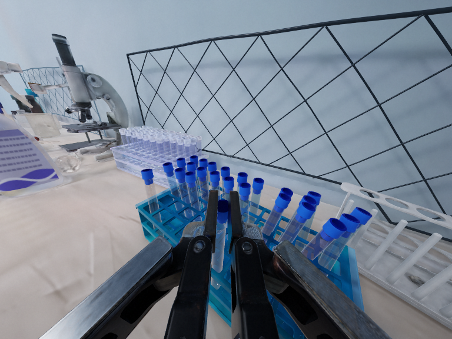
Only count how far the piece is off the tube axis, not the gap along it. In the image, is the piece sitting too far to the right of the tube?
Yes

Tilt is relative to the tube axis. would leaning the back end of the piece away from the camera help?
yes

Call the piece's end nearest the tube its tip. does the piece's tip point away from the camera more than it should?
yes

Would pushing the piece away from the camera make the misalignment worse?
Yes

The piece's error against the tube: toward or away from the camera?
Away

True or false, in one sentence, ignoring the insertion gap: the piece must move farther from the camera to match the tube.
False, it must not move farther from the camera.
